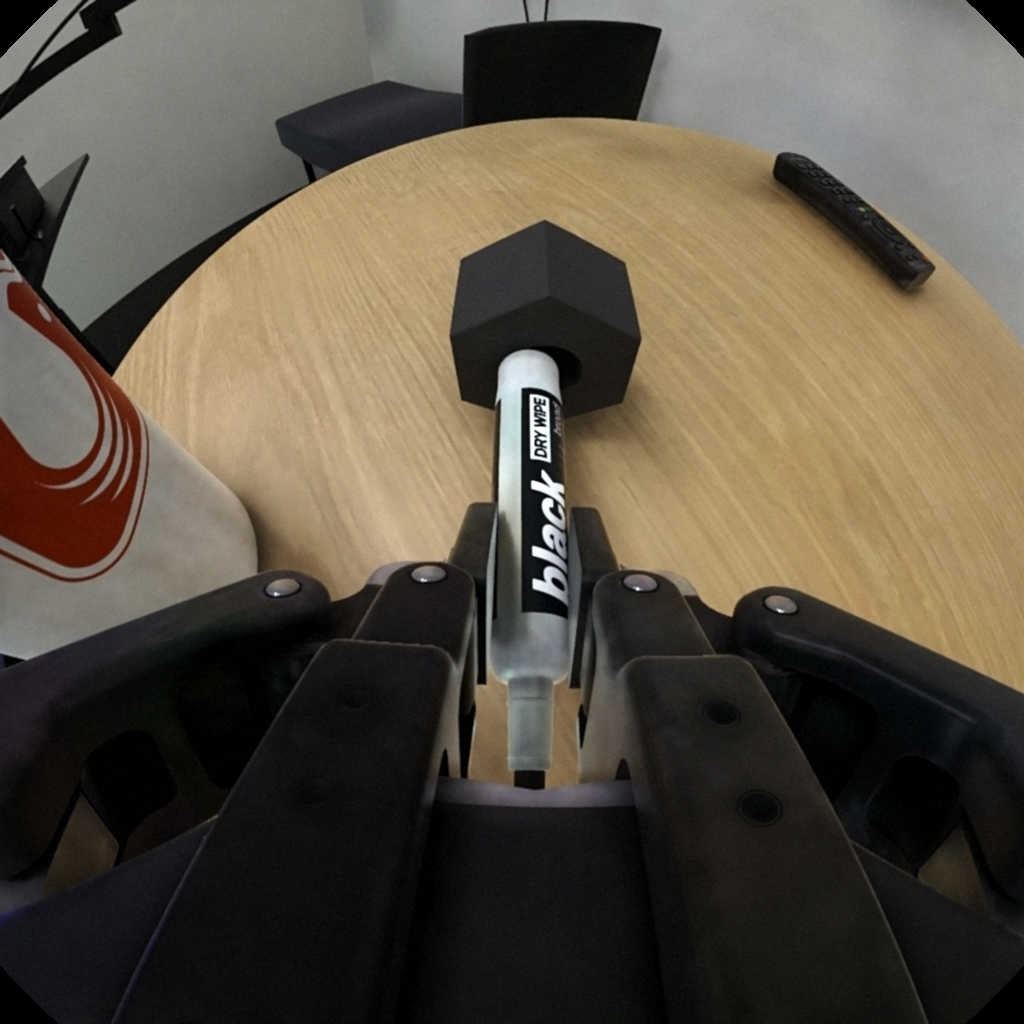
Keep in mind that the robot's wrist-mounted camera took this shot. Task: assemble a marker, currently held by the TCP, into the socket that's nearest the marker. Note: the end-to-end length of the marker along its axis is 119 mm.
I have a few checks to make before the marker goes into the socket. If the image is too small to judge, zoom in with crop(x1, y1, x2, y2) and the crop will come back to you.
crop(390, 280, 700, 590)
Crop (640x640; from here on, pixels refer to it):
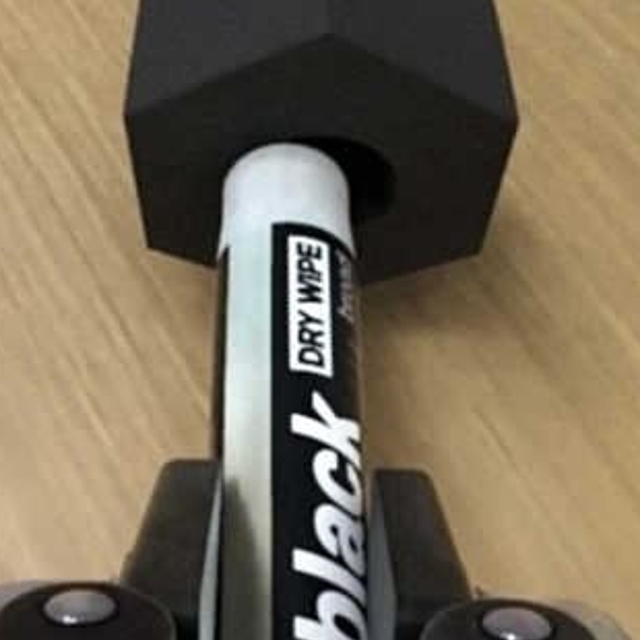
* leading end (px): (285, 191)
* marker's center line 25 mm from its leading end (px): (286, 308)
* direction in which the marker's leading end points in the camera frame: [0.02, -0.82, 0.57]
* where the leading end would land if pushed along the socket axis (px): (285, 181)
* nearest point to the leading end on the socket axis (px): (319, 198)
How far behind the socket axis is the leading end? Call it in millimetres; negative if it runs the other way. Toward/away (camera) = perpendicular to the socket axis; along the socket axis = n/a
-1.9
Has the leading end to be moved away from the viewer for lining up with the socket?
yes
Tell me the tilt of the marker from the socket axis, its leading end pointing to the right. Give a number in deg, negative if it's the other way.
-1
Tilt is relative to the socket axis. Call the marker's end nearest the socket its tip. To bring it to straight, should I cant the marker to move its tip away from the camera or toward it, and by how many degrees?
Tip toward the camera, 12°
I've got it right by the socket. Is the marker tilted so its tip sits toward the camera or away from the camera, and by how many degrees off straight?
Tip away from the camera, 12°
